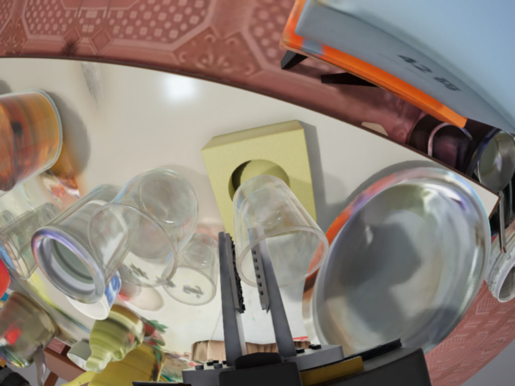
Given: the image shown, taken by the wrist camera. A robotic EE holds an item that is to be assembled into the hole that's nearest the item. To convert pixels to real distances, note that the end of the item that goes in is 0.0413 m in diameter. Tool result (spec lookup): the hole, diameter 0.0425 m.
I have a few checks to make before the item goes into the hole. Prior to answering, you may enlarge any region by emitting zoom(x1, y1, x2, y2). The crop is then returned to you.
zoom(170, 100, 340, 270)
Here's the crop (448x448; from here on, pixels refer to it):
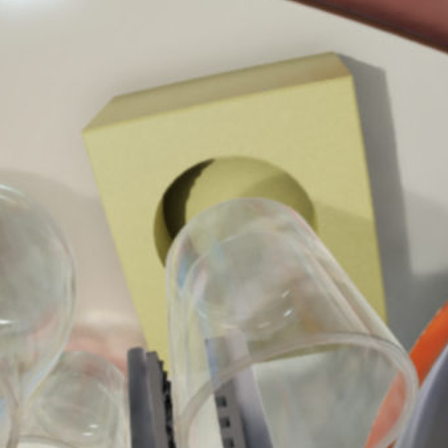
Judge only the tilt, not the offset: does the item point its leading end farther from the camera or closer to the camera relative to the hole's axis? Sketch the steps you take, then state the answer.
Leading end at [239, 259]
50 mm back along its center line: [296, 411]
If it were straight, that would be at [232, 377]
The difference has a component of 37.4 px farther from the camera
At about 4.16 px/mm, that's 37.4 / 4.16 = 9.0 mm
Its rear end leans asin(9.0 / 50) = 10° that way, so its leading end points closer to the camera
Final answer: Closer
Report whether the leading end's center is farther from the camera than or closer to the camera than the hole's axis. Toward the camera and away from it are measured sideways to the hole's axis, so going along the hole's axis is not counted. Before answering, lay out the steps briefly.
Leading end at [239, 259], hole at [235, 234]
Gap along the axis ≈ 7.0 mm
Pushed straight in, it lands at [240, 247]
Its miss has a component of 12.2 px farther from the camera
Scale that way ≈ 3.53 px/mm
Offset = 12.2 / 3.53 = 3.5 mm
Final answer: Farther
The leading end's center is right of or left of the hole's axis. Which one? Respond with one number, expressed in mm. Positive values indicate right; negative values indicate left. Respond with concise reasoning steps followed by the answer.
Leading end at [239, 259], hole at [235, 234]
Gap along the axis ≈ 7.0 mm
Pushed straight in, it lands at [240, 247]
Its miss has a component of 5.9 px right
Scale that way ≈ 3.88 px/mm
Offset = 5.9 / 3.88 = 1.5 mm
Final answer: 1.5
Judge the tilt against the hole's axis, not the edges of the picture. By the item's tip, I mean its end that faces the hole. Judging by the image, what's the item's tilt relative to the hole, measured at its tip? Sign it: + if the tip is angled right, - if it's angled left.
-15°
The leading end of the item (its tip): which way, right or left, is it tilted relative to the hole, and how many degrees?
Left, 15°
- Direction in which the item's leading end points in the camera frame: [-0.21, -0.58, 0.79]
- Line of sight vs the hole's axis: 24°
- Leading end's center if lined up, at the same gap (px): [234, 246]
